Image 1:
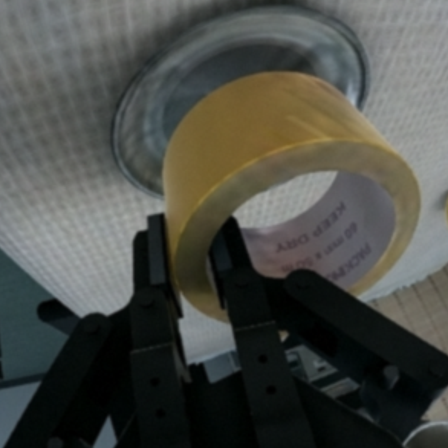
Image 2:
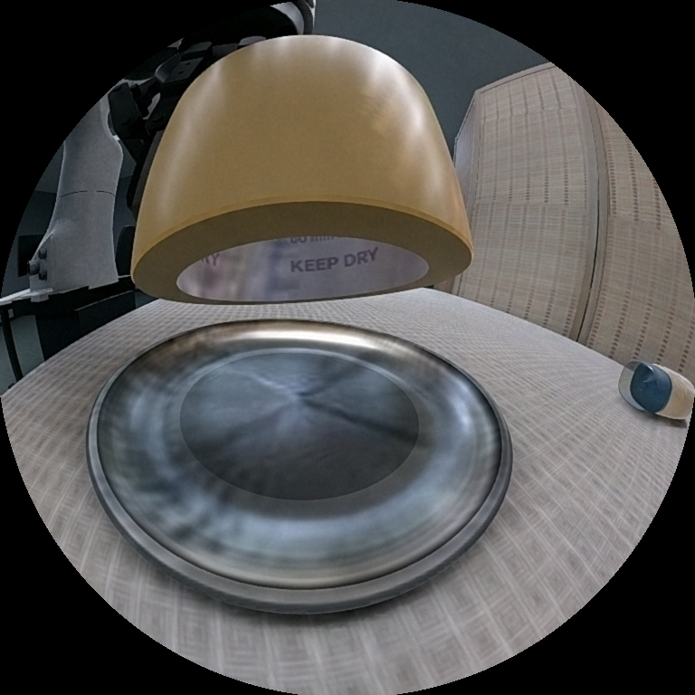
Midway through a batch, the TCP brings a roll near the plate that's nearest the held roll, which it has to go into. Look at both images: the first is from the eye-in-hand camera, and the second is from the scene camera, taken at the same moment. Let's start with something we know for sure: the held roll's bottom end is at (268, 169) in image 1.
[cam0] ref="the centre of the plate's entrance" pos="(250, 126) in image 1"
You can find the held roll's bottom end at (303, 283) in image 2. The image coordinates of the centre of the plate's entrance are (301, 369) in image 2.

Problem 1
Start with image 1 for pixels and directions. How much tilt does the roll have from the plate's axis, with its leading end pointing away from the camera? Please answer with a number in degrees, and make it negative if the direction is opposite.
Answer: 19
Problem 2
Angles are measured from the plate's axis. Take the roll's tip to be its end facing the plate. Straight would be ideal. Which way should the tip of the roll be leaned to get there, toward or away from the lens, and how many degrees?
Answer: Toward the lens, 19°
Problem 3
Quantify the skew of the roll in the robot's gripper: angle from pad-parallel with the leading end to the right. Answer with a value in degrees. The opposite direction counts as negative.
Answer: 0
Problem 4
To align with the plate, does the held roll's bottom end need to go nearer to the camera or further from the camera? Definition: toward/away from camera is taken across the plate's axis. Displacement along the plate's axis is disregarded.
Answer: further
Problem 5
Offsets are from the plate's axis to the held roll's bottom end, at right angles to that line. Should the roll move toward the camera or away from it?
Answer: away
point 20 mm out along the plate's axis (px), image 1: (263, 156)
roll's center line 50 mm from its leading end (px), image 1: (302, 246)
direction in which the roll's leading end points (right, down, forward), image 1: [-0.26, -0.62, 0.74]
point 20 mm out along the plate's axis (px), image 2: (304, 311)
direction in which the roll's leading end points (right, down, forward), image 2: [0.07, 1.00, 0.07]
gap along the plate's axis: 28.5 mm
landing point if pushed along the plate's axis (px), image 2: (297, 368)
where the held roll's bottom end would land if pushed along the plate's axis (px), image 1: (248, 125)
